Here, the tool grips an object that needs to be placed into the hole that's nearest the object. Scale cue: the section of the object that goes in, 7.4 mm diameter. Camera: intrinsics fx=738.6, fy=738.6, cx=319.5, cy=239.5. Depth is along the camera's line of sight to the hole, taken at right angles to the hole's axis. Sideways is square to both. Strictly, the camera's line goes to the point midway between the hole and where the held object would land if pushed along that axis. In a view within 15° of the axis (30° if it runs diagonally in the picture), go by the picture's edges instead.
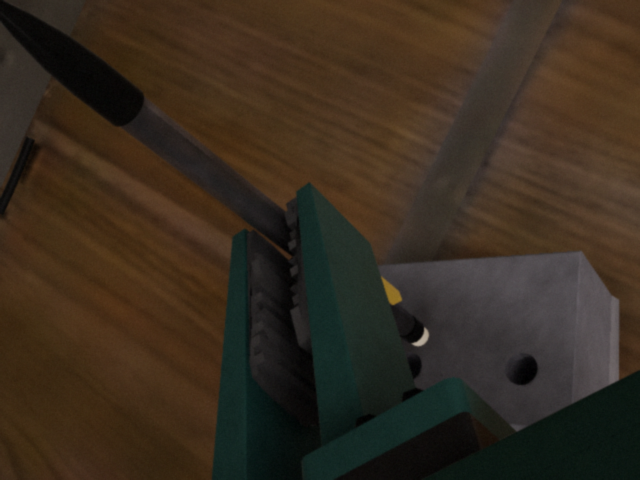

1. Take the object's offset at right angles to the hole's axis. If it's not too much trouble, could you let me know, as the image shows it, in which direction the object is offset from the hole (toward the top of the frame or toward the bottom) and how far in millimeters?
Toward the top of the frame, 9.4 mm
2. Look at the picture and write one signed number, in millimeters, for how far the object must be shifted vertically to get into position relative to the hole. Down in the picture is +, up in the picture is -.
+9.4 mm
